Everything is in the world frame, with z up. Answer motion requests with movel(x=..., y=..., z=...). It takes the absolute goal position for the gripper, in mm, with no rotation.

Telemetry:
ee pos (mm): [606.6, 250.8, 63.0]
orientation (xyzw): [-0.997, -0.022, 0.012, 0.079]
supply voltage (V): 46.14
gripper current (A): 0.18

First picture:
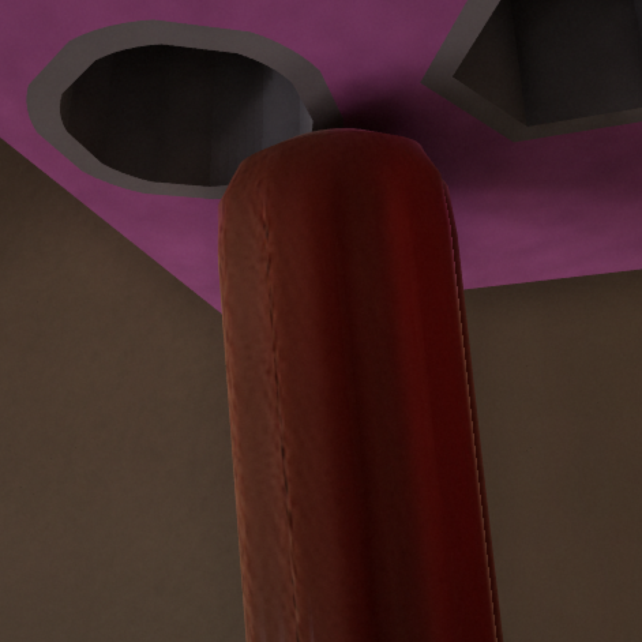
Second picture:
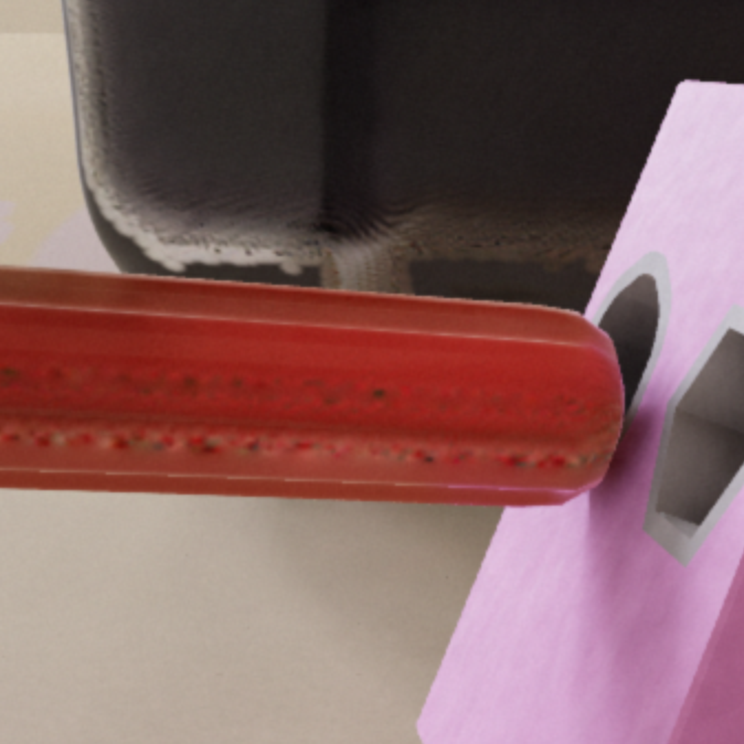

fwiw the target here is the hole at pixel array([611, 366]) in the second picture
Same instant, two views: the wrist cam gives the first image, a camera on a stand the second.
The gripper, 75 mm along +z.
movel(x=606.6, y=250.8, z=138.0)
